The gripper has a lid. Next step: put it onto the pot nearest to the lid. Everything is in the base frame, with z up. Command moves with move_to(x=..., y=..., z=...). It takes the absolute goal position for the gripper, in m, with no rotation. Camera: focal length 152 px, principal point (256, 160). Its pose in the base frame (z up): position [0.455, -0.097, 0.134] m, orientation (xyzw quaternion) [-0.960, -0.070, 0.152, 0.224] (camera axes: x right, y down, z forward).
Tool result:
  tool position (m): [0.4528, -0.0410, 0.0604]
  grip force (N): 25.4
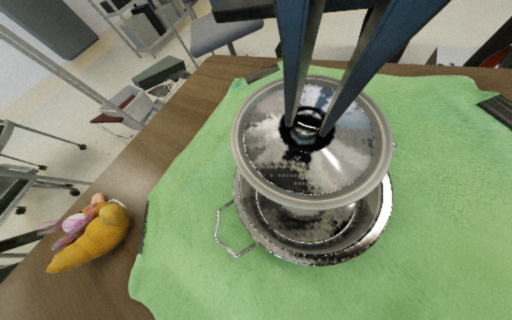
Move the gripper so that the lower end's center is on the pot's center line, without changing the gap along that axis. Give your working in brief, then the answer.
Now at [0.4528, -0.0410, 0.0604]
Move by [0.0000, -0.0253, 0.0000]
x: 0.4528 + 0.0000 = 0.4528
y: -0.0410 - 0.0253 = -0.0663
z: 0.0604 + 0.0000 = 0.0604
Answer: move_to(x=0.4528, y=-0.0663, z=0.0604)
